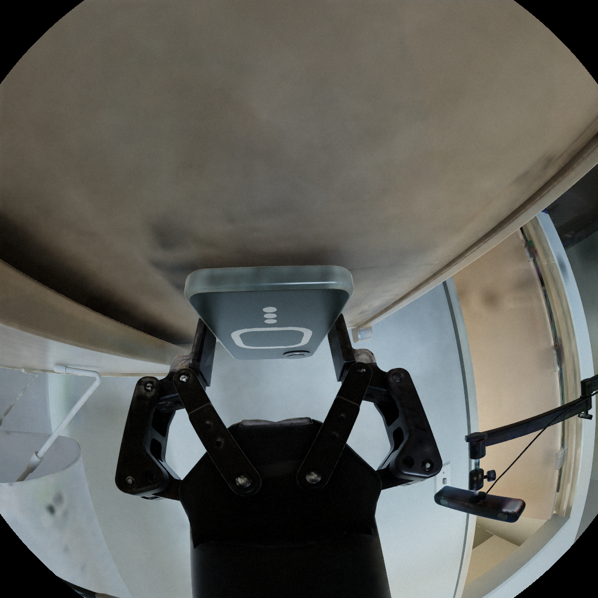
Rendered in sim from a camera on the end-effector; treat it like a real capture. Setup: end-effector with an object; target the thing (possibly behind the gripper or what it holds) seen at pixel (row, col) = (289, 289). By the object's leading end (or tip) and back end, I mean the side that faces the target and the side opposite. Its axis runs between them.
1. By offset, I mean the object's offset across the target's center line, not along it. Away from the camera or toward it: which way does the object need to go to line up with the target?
toward
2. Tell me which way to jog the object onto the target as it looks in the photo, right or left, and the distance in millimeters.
Right, 13.5 millimeters
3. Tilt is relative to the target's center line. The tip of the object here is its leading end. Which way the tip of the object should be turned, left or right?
It should be turned to the left.
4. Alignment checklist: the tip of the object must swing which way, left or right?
left
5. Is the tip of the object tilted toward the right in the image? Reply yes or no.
yes
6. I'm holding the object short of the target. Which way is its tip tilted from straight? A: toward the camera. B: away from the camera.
B
